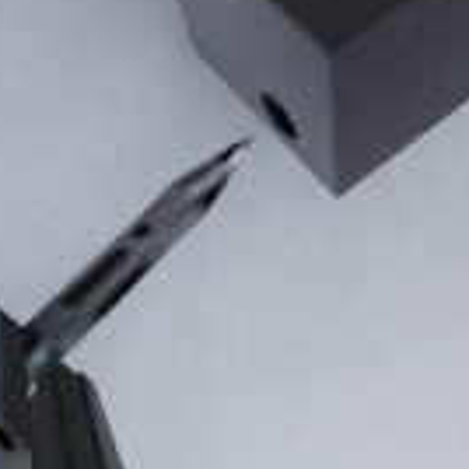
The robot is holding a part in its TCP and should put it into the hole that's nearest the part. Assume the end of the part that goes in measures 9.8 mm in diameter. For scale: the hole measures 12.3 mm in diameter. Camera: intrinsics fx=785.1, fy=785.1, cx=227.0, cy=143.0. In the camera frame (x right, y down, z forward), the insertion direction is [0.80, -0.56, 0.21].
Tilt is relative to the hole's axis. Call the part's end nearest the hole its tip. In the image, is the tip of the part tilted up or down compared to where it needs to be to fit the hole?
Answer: up
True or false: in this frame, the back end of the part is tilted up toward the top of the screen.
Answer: False
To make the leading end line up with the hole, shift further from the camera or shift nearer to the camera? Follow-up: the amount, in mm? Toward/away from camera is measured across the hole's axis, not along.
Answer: Can't tell exactly from this view: probably between 10.0 mm nearer and 2.0 mm further. I'd look again from closer, or from another side.
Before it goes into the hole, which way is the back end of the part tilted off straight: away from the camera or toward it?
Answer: The back end is tilted 4° away from the camera.
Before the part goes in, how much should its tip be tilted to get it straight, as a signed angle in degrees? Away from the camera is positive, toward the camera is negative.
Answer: +4°
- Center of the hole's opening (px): (278, 115)
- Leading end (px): (252, 136)
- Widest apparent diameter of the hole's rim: 57 px
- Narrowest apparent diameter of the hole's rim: 16 px
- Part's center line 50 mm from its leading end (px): (80, 304)
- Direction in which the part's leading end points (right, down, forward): [0.71, -0.69, 0.14]
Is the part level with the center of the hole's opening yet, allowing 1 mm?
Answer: No
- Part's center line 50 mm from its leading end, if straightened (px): (54, 276)
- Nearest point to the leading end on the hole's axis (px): (251, 135)
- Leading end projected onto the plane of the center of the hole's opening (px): (279, 116)
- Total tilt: 10°
